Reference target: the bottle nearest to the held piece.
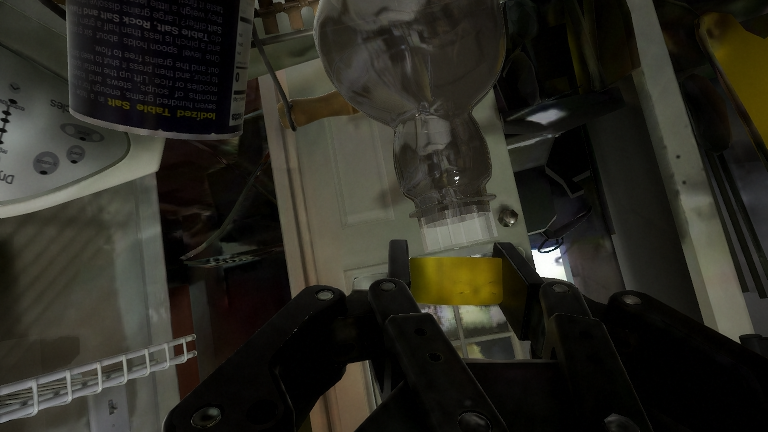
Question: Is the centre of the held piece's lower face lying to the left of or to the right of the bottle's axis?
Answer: left
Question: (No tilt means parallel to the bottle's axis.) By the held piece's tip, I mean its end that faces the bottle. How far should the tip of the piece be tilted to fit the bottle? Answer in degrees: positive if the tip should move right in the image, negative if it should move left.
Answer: -11°
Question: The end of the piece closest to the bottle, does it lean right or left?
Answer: It leans right.
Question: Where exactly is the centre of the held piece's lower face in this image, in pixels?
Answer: [454, 258]
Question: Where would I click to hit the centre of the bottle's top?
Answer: [460, 245]
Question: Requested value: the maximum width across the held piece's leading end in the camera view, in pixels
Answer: 92 px
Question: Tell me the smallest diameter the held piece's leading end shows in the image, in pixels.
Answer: 3 px
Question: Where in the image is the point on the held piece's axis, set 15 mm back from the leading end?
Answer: [455, 298]
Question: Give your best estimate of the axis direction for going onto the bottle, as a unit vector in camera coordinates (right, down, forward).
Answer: [-0.19, -0.97, 0.15]
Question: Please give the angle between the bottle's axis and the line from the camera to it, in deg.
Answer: 87°
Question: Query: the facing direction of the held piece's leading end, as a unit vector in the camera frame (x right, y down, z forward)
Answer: [0.01, -0.99, 0.13]
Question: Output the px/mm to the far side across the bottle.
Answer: 0.1
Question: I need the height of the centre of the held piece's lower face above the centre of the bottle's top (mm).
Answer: 5 mm
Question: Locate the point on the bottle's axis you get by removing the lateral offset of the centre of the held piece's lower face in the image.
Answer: [463, 257]
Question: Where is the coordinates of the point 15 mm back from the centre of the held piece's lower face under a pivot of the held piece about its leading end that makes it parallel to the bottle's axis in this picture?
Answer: [463, 298]
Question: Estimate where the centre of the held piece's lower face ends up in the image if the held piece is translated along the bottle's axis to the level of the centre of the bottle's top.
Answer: [452, 246]
